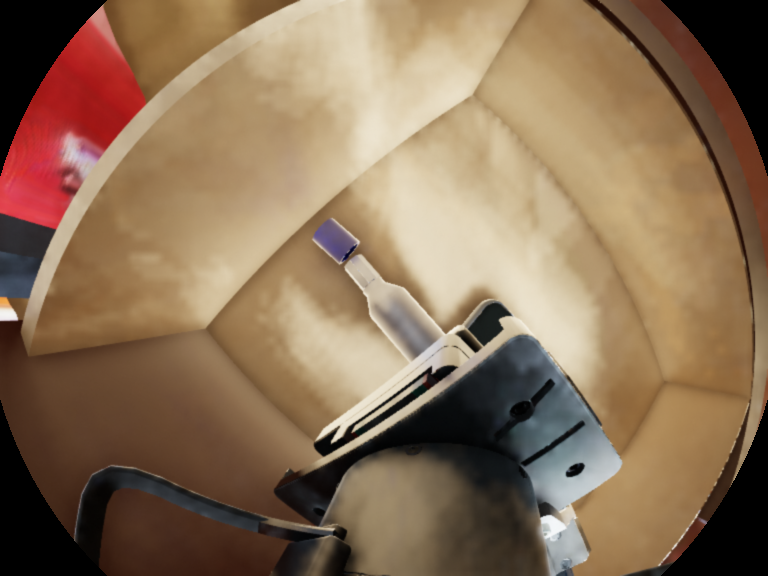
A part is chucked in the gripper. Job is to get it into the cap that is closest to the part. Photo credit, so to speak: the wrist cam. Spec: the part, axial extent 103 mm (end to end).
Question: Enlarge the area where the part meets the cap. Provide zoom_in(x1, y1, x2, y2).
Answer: zoom_in(300, 220, 410, 330)
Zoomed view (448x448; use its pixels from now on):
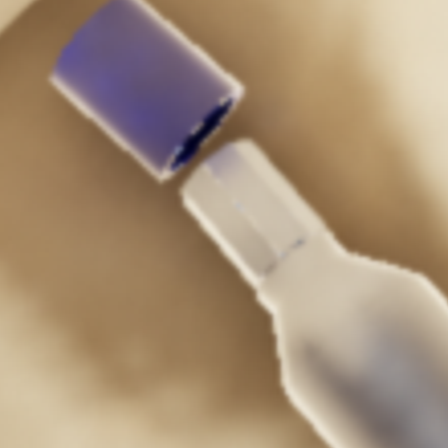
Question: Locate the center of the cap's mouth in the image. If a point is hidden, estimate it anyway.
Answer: (201, 134)
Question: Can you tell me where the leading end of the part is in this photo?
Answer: (216, 171)
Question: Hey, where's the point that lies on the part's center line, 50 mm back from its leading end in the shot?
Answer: (437, 425)
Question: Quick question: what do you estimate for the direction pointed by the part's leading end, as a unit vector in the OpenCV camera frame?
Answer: [-0.64, -0.73, 0.22]
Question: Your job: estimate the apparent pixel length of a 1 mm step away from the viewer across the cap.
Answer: 0.9
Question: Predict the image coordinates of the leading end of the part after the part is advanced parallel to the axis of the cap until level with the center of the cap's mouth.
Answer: (193, 150)
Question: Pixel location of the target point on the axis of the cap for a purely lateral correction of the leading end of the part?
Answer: (226, 155)
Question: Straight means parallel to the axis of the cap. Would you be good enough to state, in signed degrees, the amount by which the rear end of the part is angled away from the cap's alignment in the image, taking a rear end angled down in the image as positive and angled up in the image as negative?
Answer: +7°
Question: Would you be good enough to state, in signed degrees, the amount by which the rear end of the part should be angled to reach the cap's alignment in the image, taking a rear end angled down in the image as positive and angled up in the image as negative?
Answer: -7°
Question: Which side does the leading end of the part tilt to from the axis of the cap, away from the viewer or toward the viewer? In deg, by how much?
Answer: Away, 15°
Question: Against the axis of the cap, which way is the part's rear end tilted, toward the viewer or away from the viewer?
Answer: Toward
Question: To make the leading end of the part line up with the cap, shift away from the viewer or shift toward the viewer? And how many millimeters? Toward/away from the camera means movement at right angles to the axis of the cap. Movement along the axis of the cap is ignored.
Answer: Hard to tell from this view: somewhere between 18 mm toward and 0 mm. I'd look again from closer, or from another side.
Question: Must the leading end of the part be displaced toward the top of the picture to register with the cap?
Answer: Yes
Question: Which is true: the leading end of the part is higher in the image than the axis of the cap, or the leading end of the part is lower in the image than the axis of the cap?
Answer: Lower
